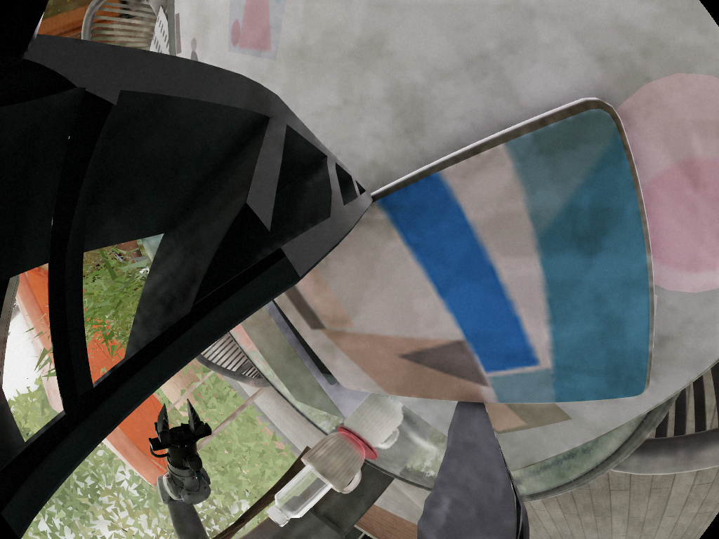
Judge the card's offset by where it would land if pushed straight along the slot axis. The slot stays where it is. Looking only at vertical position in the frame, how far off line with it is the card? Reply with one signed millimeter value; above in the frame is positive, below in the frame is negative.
-3.1 mm
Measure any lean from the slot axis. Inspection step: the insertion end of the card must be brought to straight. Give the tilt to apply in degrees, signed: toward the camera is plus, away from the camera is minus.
-6°
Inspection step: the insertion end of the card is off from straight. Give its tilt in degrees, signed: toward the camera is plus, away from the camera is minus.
6°
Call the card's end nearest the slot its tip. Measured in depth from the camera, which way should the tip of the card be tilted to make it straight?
Away from the camera
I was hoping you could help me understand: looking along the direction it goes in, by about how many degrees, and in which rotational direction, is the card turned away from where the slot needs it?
6° counterclockwise
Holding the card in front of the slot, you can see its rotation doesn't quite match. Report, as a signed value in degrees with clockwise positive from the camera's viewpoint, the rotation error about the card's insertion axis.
-6 degrees
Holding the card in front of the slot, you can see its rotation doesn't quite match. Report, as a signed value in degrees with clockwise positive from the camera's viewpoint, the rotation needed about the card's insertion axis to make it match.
+6 degrees
